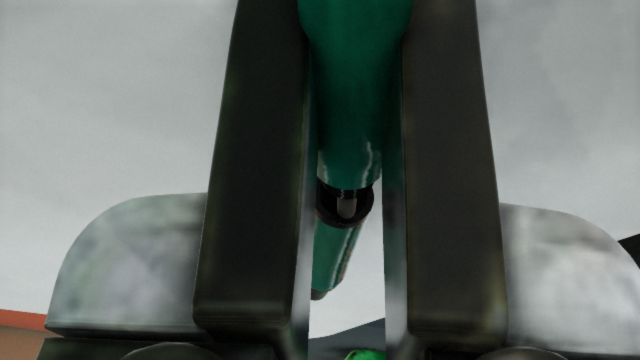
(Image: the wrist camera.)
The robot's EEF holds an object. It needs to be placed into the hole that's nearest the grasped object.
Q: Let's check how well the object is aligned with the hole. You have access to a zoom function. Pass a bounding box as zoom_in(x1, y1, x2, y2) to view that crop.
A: zoom_in(250, 70, 450, 270)
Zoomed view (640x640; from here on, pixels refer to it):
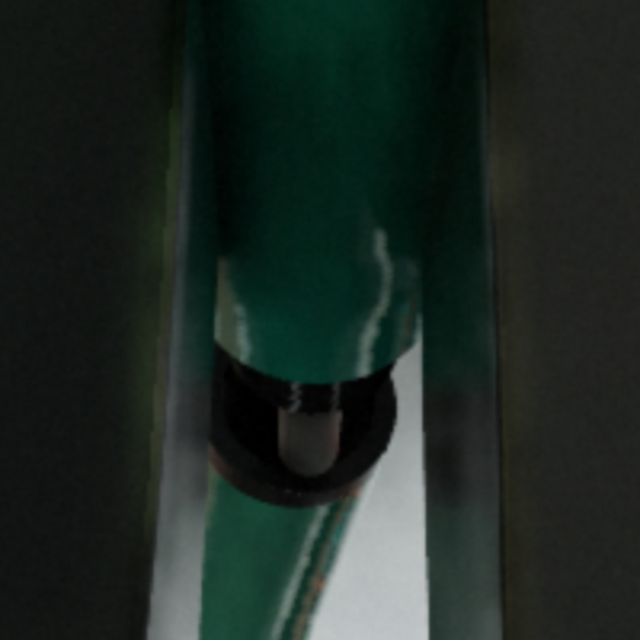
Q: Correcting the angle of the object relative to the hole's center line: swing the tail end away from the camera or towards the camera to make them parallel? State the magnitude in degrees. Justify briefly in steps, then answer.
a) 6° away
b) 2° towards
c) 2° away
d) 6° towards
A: If it were straight, the object would be seen about 26° from end-on
It's seen about 20° from end-on
Its tail end leans 26 - 20 = 6° towards the camera, so its leading end points away from the camera
Answer: a
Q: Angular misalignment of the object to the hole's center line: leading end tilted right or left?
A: right
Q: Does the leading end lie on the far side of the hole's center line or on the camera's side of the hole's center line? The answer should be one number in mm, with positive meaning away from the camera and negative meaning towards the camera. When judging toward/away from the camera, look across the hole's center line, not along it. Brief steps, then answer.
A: Leading end at (308, 448), hole at (297, 399)
Gap along the axis ≈ 0.8 mm
Pushed straight in, it lands at (306, 454)
Its miss has a component of 49.8 px towards the camera
Scale that way ≈ 16.18 px/mm
Offset = 49.8 / 16.18 = 3.1 mm
Answer: -3.1
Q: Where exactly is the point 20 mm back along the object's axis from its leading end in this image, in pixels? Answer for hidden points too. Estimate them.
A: (315, 292)
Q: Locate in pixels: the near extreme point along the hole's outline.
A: (276, 466)
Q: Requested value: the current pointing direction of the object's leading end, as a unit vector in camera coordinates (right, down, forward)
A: [0.03, 0.39, 0.92]
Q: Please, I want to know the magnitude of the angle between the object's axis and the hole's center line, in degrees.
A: 9
